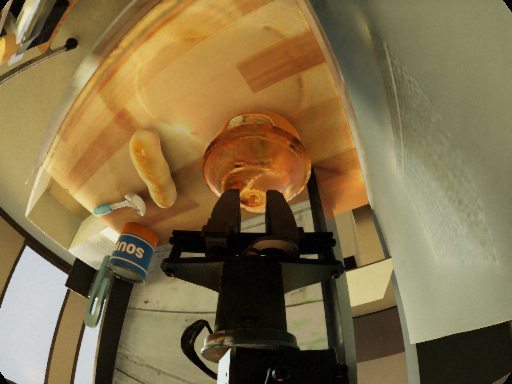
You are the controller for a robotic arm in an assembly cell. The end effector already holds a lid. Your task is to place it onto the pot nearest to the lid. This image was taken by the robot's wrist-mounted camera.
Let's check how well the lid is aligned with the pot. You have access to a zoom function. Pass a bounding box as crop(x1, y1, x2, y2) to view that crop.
crop(150, 20, 370, 240)
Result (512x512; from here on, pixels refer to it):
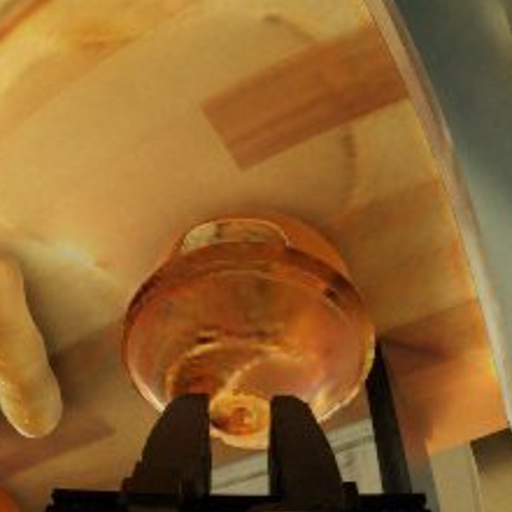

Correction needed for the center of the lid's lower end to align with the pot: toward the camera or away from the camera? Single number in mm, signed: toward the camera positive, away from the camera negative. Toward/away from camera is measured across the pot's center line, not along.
-0.7

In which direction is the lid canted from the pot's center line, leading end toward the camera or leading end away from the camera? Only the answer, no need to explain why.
Toward

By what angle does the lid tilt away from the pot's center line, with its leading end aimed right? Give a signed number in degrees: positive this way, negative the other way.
-2

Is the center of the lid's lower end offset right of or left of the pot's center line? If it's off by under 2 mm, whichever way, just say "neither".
neither

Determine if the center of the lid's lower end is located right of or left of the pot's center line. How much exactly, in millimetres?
1.3 mm left
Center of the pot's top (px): (247,355)
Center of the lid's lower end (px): (243,362)
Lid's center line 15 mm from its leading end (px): (242,395)
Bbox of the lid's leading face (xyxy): [121, 260, 365, 436]
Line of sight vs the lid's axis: 45 degrees
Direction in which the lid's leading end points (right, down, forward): [0.01, -0.75, 0.66]
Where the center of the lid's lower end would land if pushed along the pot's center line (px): (243,353)
